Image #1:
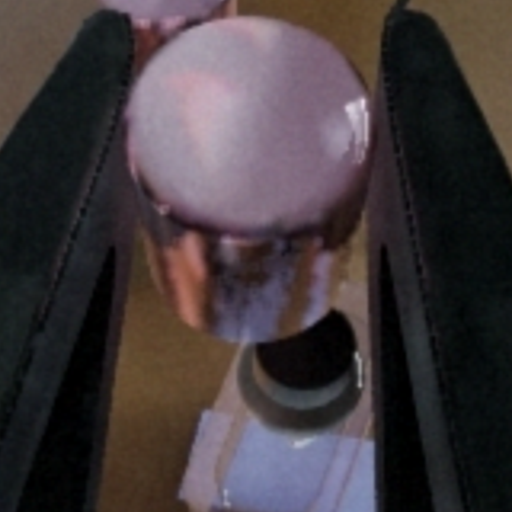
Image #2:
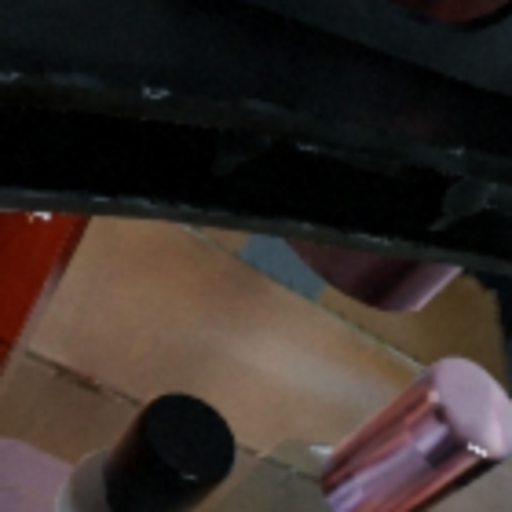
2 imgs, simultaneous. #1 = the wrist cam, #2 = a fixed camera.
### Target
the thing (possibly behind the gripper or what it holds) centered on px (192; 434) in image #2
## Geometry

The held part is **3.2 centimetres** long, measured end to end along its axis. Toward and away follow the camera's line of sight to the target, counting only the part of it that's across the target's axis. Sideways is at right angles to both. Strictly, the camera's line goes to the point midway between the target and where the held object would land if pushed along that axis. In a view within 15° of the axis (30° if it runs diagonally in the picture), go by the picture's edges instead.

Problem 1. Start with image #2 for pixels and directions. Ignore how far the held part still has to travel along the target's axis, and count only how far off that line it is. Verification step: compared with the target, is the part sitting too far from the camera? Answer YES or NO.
YES

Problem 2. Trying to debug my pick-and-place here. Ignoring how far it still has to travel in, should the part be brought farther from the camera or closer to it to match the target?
Closer
